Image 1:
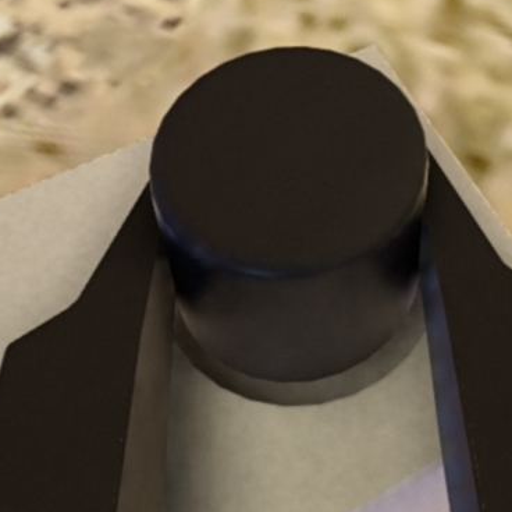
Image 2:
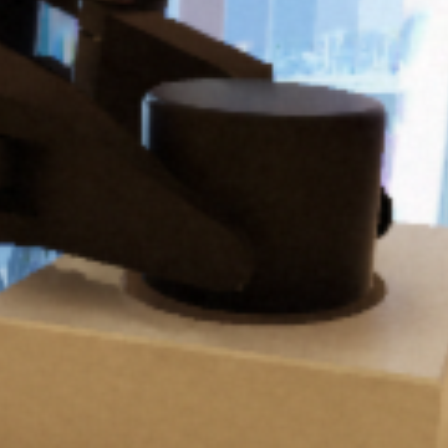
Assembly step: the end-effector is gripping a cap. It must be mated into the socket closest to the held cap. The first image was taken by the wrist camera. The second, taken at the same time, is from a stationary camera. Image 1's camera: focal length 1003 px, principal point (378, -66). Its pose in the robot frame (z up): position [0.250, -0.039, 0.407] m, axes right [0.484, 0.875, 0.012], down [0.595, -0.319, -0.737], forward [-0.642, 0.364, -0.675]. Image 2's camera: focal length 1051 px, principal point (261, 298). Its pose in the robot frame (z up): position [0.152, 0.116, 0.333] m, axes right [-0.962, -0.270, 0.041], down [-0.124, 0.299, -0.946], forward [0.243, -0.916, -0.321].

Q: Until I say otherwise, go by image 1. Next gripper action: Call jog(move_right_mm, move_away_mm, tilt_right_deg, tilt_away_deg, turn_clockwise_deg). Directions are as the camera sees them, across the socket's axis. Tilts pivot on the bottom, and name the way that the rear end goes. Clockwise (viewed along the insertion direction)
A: jog(0.5, 0.0, 0, -1, 0)

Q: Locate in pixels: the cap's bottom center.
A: (297, 260)

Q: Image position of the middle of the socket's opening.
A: (301, 262)

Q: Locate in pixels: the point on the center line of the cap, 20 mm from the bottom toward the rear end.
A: (290, 166)

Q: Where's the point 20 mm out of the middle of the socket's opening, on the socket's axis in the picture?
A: (294, 171)

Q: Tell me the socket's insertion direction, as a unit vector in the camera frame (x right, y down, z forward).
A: [-0.01, 0.74, 0.68]

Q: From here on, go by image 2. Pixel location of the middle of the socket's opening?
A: (254, 279)

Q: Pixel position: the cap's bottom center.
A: (256, 274)

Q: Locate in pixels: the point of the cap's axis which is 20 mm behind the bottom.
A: (264, 126)

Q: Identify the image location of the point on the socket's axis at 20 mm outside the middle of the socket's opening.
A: (260, 131)

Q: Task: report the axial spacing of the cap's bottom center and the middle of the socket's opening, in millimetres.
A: 1 mm

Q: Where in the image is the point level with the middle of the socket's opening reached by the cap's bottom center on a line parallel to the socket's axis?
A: (256, 279)

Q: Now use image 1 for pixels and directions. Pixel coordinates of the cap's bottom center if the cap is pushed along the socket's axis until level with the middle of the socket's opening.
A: (297, 263)
